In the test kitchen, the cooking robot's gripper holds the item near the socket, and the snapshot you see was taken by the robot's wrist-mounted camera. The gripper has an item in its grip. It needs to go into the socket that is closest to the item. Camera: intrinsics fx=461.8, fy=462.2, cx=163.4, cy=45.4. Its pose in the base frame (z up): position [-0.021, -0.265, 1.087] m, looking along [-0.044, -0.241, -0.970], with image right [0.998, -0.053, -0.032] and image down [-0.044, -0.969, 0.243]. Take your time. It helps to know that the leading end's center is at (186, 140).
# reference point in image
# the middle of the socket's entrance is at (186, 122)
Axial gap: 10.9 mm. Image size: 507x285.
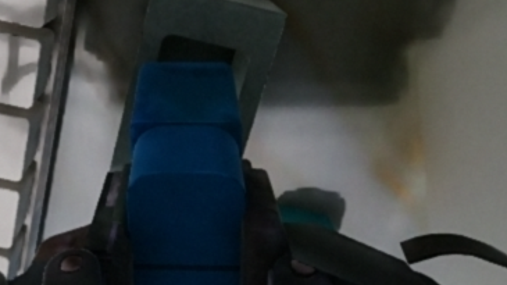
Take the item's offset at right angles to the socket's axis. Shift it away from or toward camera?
Toward
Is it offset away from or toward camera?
Away
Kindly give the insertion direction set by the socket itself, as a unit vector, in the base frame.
[0.00, 0.00, -1.00]
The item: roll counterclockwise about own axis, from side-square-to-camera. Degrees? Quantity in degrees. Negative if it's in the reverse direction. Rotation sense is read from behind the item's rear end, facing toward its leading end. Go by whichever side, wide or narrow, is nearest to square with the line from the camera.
0
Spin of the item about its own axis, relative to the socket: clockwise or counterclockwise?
counterclockwise
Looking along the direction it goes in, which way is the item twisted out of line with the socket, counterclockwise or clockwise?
It's twisted 15° counterclockwise out of line.
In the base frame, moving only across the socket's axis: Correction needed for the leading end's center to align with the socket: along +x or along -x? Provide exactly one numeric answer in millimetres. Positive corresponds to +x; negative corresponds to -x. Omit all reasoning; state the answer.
0.3
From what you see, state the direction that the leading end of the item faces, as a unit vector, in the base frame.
[0.02, 0.16, -0.99]
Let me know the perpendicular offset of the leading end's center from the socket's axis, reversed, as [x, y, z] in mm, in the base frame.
[0.3, 2.6, 0.0]
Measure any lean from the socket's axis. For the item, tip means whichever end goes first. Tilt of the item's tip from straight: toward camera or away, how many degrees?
Toward, 9°
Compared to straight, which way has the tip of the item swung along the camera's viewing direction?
Toward the camera
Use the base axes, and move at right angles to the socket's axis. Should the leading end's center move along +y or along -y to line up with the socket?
+y
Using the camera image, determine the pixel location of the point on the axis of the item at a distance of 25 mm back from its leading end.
(186, 185)
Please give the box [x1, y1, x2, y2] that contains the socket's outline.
[126, 32, 252, 204]
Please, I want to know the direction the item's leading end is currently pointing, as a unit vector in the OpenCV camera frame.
[0.04, -0.39, 0.92]
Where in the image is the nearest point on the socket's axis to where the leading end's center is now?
(186, 133)
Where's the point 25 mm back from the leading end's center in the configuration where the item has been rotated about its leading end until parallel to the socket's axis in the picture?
(187, 175)
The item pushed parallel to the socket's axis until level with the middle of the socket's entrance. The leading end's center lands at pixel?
(185, 128)
